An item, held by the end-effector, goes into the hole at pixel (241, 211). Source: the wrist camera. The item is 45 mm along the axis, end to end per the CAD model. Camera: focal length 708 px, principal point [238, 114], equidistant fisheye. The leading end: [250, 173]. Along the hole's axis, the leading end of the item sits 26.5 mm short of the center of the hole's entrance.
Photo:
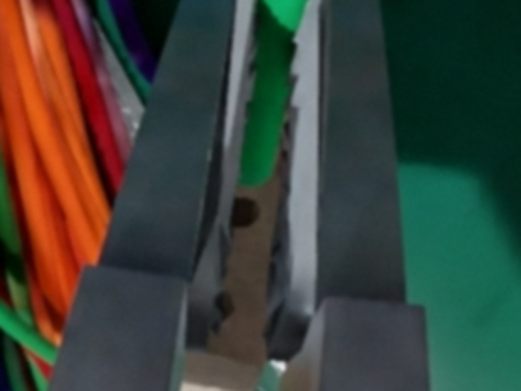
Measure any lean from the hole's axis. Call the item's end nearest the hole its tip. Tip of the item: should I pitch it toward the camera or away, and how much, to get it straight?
Toward, 5°
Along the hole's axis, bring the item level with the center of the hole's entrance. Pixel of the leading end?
[234, 254]
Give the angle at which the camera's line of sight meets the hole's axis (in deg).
31
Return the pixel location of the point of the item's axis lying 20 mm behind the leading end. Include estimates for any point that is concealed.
[264, 96]
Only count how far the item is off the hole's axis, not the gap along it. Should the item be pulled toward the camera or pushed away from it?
pushed
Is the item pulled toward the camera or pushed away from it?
pulled
